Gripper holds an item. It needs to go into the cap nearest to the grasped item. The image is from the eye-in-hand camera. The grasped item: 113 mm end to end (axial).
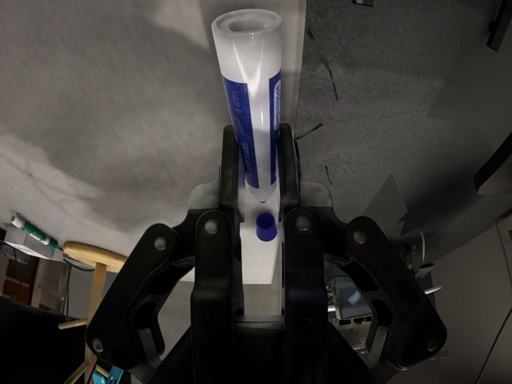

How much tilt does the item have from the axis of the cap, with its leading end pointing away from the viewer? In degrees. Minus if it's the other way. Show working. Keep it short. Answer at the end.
Leading end at (263, 201)
50 mm back along its center line: (259, 157)
If it were straight, that would be at (257, 148)
The difference has a component of 8.7 px toward the viewer
At about 1.63 px/mm, that's 8.7 / 1.63 = 5.3 mm
Its tail end leans asin(5.3 / 50) = 6° that way, so its leading end points away from the viewer
So: 6
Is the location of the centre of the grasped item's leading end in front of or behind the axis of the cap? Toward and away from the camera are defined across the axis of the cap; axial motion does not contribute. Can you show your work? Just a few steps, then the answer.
Leading end at (263, 201), cap at (265, 221)
Gap along the axis ≈ 38.2 mm
Pushed straight in, it lands at (266, 224)
Its miss has a component of 3.7 px toward the viewer
Scale that way ≈ 1.15 px/mm
Offset = 3.7 / 1.15 = 3.2 mm
So: In front
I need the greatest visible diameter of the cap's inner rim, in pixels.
17
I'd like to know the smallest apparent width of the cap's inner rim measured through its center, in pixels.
15
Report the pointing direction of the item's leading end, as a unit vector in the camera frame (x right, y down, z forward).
[0.06, 0.43, 0.90]
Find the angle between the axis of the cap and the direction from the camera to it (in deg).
24
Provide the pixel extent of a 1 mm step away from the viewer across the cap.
1.1
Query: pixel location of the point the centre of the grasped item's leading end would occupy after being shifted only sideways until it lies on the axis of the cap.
(262, 196)
